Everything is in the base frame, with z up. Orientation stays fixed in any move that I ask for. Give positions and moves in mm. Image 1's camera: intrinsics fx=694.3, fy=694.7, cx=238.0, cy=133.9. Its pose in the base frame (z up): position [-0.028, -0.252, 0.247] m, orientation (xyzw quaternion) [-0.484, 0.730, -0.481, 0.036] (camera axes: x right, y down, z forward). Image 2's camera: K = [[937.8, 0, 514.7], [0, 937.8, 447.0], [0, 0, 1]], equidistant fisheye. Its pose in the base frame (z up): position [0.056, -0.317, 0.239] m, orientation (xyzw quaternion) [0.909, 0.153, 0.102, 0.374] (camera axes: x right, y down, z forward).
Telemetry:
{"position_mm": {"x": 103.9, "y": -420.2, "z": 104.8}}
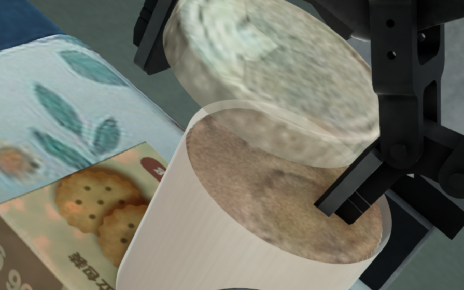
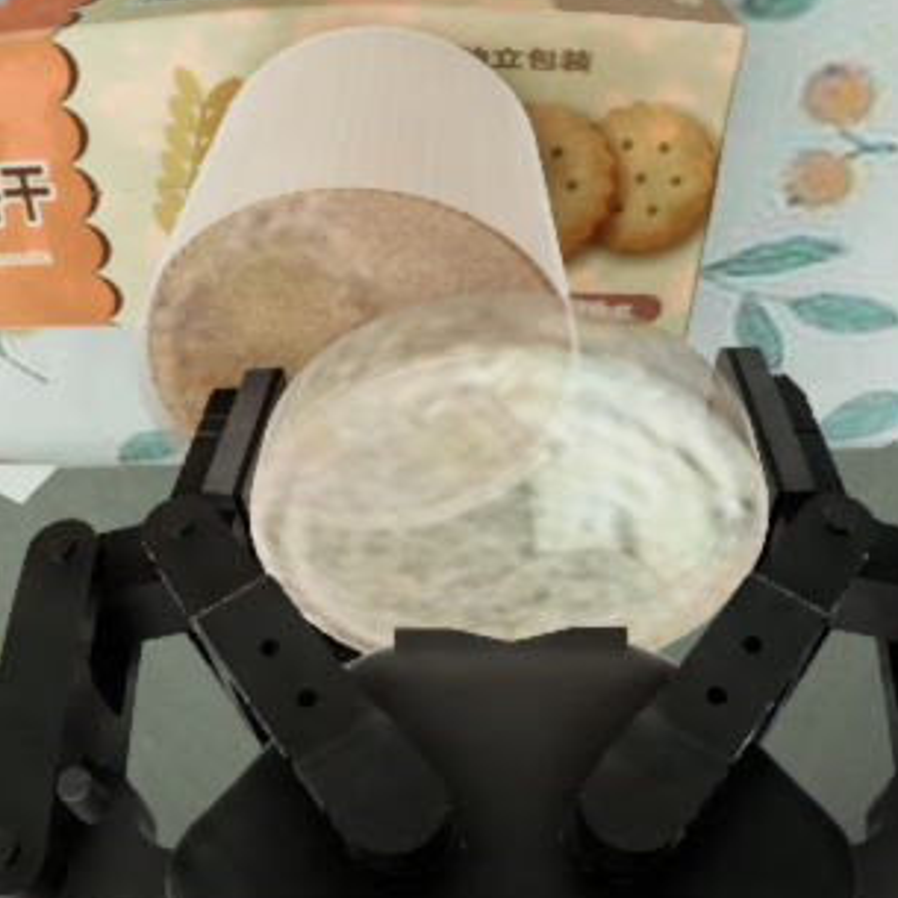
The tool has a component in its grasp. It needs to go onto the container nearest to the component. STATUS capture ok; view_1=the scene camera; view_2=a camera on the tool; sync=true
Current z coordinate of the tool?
104.8
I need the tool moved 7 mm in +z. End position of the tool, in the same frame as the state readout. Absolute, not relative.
{"x": 103.9, "y": -420.2, "z": 111.8}
